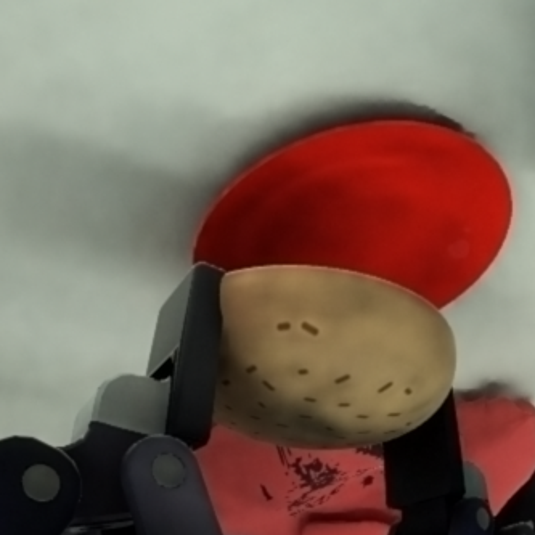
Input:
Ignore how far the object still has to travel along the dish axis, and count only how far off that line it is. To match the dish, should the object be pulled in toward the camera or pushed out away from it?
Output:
Pushed out

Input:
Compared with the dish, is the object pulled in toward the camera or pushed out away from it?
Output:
Pulled in

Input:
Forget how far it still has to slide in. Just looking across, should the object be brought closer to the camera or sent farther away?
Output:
farther away

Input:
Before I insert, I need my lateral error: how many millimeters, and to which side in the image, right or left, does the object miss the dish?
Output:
17.4 mm, left

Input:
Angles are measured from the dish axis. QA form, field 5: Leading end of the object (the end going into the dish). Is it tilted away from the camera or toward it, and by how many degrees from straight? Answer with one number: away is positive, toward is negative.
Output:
-2°

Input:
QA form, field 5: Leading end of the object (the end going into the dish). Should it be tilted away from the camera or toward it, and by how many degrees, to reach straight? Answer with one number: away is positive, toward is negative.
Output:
2°

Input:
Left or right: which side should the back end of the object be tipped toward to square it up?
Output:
Right
